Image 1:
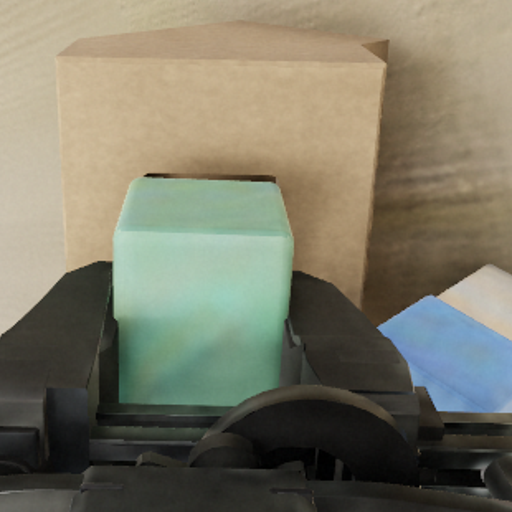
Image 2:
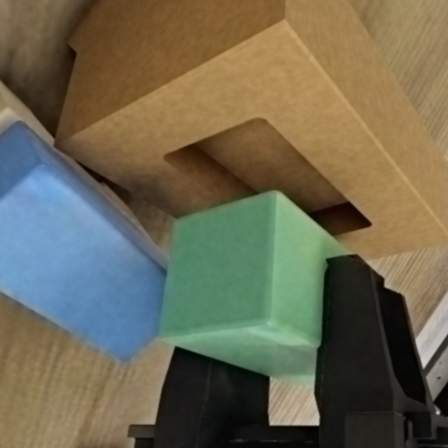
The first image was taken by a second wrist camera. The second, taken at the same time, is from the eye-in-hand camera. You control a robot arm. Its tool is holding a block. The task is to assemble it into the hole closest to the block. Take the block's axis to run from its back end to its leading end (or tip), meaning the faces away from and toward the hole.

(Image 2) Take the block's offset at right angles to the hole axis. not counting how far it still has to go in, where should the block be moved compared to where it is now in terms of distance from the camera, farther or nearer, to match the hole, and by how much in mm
nearer, 2.6 mm

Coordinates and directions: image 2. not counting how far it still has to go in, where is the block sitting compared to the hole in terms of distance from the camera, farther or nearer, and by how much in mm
farther, 2.6 mm

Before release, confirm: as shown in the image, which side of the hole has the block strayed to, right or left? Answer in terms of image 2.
Right

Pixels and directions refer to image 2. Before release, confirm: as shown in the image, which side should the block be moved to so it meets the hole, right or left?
Left

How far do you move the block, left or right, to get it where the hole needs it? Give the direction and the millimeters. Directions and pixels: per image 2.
3.6 mm left
